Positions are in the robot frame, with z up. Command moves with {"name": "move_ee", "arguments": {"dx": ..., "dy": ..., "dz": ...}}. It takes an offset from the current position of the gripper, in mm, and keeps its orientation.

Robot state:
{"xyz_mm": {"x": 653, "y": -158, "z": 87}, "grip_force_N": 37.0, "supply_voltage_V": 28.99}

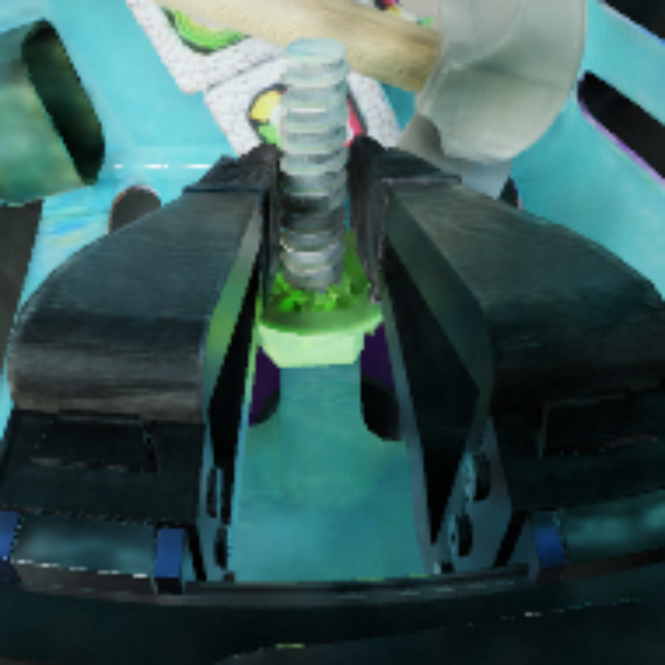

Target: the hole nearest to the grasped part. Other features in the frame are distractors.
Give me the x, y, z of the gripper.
{"x": 653, "y": -158, "z": 87}
